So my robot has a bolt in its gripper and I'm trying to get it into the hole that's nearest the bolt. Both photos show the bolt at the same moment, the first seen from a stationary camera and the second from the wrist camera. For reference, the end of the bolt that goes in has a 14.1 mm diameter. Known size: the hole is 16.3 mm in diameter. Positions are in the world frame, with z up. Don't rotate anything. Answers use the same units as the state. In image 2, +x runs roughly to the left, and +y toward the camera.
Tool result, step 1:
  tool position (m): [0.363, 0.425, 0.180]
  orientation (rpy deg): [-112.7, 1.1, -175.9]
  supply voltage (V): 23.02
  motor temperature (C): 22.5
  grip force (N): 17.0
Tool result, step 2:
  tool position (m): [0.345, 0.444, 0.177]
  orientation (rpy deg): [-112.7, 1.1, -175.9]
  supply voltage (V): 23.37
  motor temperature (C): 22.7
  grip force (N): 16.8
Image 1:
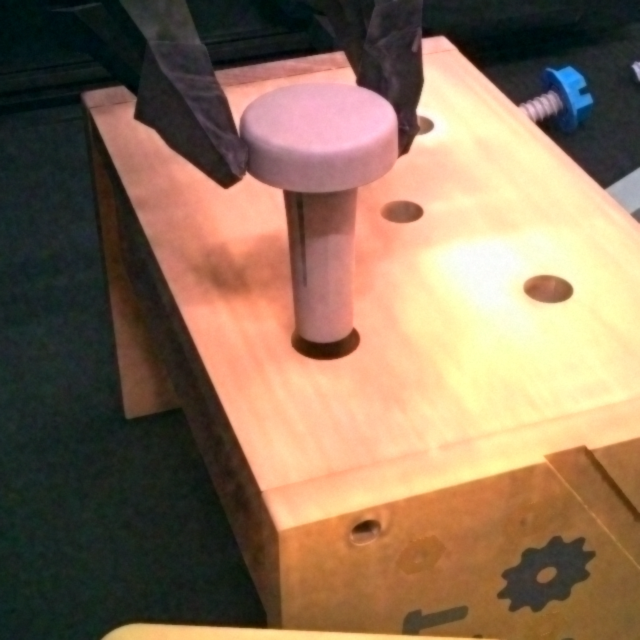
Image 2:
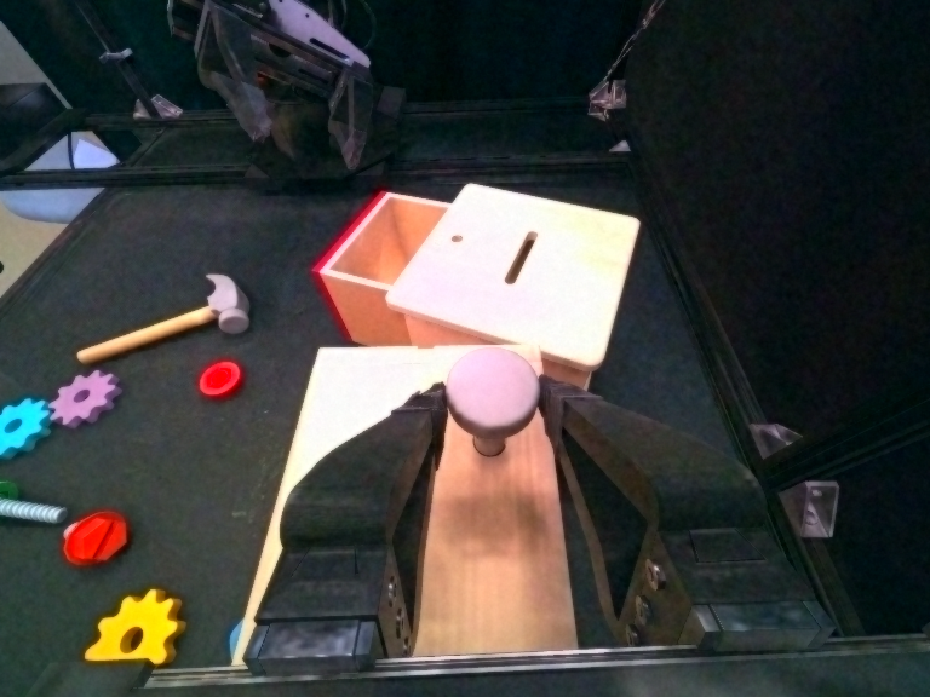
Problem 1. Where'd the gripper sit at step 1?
[0.363, 0.425, 0.180]
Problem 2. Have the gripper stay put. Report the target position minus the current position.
[0.000, 0.000, 0.000]
